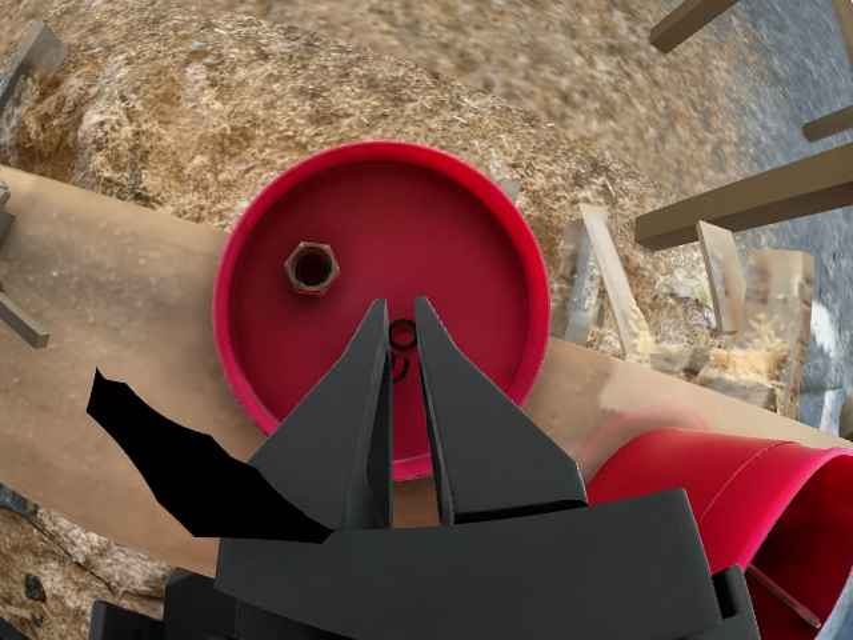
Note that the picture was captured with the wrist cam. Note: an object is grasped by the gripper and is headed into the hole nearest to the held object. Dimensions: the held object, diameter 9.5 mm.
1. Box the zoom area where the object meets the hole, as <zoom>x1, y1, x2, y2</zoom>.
<zoom>350, 280, 490, 420</zoom>
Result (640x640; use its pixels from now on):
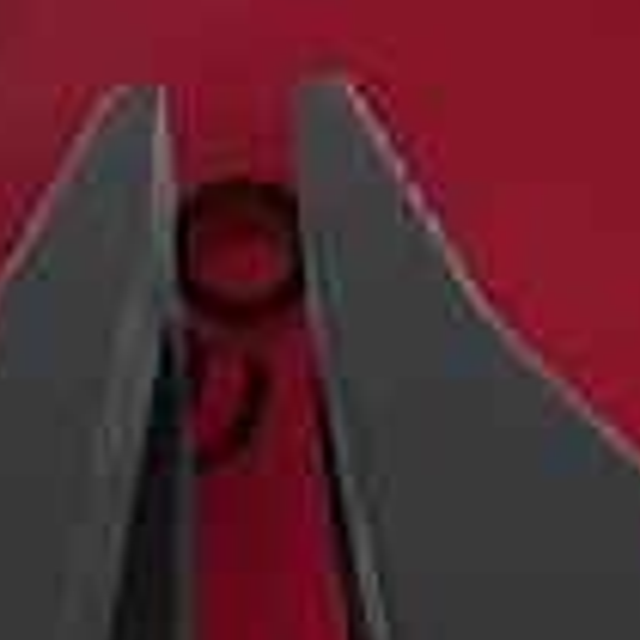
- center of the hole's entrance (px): (173, 382)
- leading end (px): (251, 290)
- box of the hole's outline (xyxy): [101, 310, 243, 452]
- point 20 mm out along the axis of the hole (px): (216, 405)
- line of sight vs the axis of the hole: 9°
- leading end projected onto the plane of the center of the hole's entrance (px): (246, 290)
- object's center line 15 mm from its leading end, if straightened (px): (292, 297)

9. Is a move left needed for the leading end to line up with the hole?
yes

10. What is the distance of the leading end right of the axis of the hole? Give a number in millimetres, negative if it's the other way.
+5.3

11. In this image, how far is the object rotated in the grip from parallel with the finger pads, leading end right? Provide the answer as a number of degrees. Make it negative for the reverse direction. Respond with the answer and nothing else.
0

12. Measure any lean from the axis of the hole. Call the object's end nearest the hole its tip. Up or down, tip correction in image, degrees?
Up 12°

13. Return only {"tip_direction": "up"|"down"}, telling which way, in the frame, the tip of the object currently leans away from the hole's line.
{"tip_direction": "down"}

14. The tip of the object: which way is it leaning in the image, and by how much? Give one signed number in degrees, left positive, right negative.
-12°

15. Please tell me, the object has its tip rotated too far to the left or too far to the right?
Too far to the right.

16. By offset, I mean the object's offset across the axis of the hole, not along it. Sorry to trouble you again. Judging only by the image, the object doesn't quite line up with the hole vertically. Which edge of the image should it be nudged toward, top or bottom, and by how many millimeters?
Bottom, 6.5 mm

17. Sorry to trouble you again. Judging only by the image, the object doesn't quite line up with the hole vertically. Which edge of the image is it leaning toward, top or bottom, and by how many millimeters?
Top, 6.5 mm
